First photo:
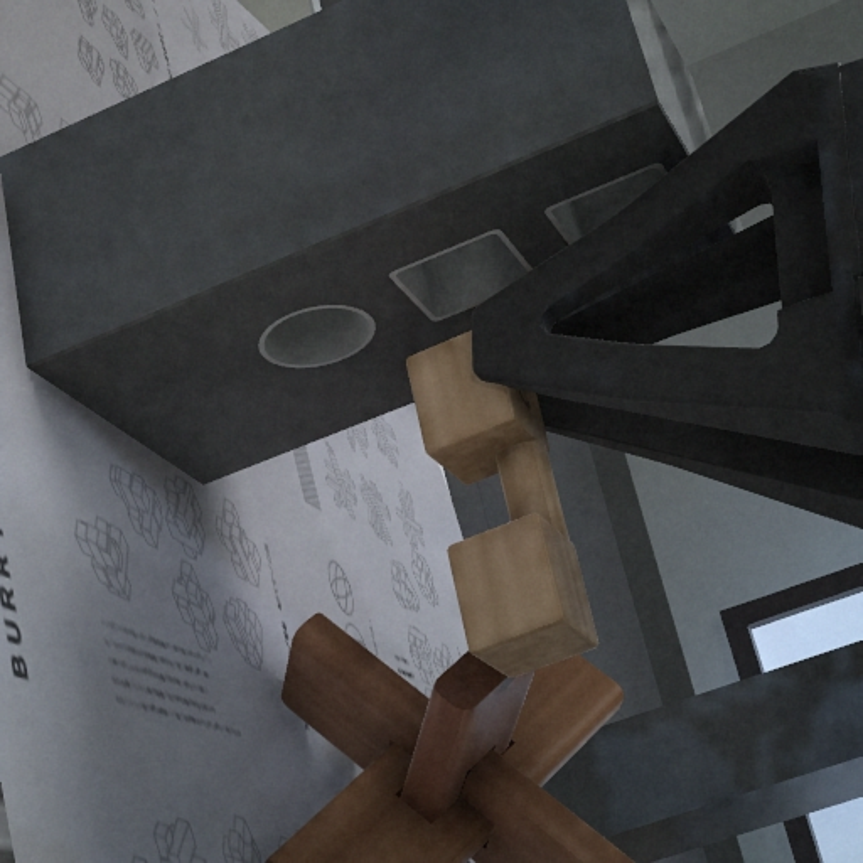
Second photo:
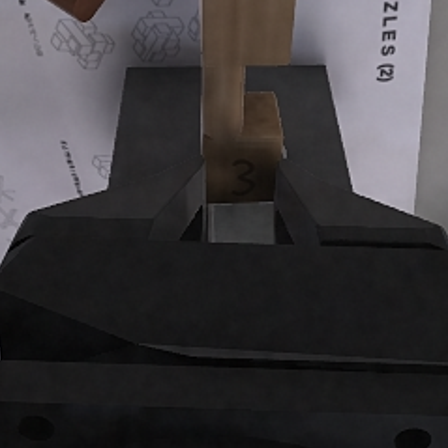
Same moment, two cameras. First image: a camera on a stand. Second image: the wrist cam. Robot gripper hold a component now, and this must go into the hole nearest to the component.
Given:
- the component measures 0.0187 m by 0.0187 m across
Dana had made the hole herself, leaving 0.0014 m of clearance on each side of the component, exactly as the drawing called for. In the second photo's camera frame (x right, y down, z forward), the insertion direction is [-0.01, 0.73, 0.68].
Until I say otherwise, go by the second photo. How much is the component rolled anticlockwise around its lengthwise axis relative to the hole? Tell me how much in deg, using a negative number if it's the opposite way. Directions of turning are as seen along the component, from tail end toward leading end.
2
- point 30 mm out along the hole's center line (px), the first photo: [499, 410]
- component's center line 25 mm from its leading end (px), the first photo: [493, 470]
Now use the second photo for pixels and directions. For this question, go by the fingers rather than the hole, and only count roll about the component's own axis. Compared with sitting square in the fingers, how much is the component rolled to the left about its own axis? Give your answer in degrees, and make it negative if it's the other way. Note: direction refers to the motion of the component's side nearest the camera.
-6
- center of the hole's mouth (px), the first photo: [465, 276]
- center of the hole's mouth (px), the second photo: [252, 231]
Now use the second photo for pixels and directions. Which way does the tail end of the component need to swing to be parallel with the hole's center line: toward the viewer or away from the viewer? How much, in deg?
0°
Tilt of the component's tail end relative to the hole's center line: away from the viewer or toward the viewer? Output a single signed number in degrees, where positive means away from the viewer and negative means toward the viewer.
0
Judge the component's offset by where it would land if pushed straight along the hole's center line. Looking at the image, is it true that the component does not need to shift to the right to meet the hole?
No
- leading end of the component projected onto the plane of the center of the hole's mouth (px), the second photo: [238, 219]
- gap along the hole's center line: 15 mm
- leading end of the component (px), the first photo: [466, 357]
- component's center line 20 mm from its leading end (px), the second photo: [240, 118]
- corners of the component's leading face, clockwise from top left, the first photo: [402, 356], [490, 319], [528, 358], [444, 392]
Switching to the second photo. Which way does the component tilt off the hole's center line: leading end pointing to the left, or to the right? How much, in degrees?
1° left
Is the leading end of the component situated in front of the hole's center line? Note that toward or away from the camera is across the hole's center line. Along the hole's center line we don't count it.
no
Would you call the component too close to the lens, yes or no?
No
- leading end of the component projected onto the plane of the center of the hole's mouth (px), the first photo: [450, 293]
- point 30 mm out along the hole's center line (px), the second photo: [254, 146]
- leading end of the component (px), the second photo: [238, 180]
